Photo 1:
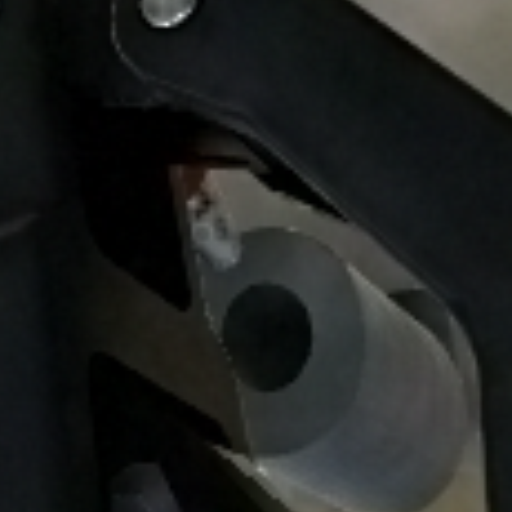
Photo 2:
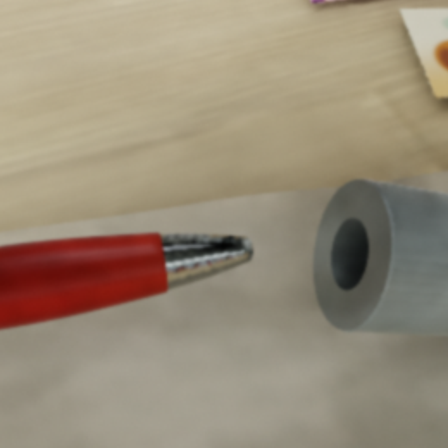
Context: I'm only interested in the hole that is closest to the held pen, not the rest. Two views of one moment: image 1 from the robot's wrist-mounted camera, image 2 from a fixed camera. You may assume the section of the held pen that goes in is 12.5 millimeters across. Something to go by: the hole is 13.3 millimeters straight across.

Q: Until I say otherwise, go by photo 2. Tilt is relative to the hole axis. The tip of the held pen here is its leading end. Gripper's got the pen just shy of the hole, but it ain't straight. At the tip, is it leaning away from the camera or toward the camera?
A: Toward

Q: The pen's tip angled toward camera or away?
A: toward

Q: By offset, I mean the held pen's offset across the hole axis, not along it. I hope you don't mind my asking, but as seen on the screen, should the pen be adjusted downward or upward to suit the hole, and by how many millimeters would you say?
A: Upward, 0.8 mm

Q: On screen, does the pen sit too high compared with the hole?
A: No

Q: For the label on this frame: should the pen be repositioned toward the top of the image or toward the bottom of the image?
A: Top

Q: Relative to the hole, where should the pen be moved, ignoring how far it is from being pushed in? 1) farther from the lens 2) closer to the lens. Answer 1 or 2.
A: 2

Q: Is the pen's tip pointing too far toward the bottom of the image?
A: No

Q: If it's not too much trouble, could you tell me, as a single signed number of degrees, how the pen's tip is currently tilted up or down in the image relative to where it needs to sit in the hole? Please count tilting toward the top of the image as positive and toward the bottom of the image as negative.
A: +15°
